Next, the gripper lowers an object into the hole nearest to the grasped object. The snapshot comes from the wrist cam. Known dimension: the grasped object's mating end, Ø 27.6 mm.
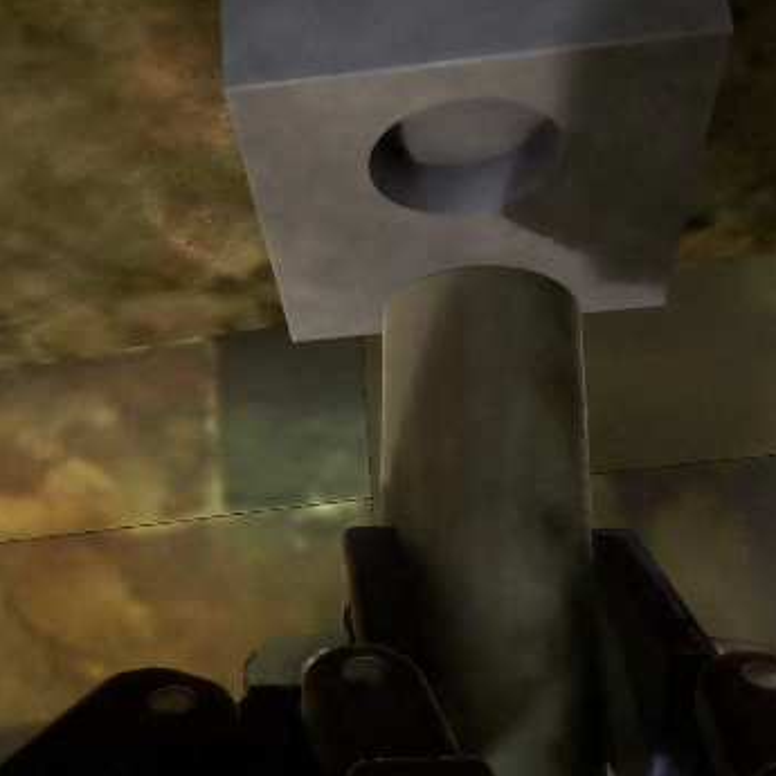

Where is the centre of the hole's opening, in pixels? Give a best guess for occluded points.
[465, 159]

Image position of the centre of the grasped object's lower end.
[480, 313]

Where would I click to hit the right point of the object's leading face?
[580, 307]

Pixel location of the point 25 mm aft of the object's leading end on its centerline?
[484, 475]

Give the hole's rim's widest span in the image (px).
197

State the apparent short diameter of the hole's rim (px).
114

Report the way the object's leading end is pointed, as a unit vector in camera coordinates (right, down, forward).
[0.05, -0.90, 0.42]

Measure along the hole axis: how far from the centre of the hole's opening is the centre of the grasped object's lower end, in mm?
31.0 mm

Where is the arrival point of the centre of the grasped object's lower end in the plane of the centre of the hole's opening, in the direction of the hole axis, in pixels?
[460, 136]

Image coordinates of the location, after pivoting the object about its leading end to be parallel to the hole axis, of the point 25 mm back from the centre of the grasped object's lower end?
[500, 475]

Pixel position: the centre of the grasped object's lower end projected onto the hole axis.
[485, 333]

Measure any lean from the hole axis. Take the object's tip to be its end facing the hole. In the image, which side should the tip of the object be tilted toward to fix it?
Left

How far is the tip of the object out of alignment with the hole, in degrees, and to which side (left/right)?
4.8 degrees, right

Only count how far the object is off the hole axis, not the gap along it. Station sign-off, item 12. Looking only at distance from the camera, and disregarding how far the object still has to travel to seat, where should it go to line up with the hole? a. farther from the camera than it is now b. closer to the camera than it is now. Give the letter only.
a

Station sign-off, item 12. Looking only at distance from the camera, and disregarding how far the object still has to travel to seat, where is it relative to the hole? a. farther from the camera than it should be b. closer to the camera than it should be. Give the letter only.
b
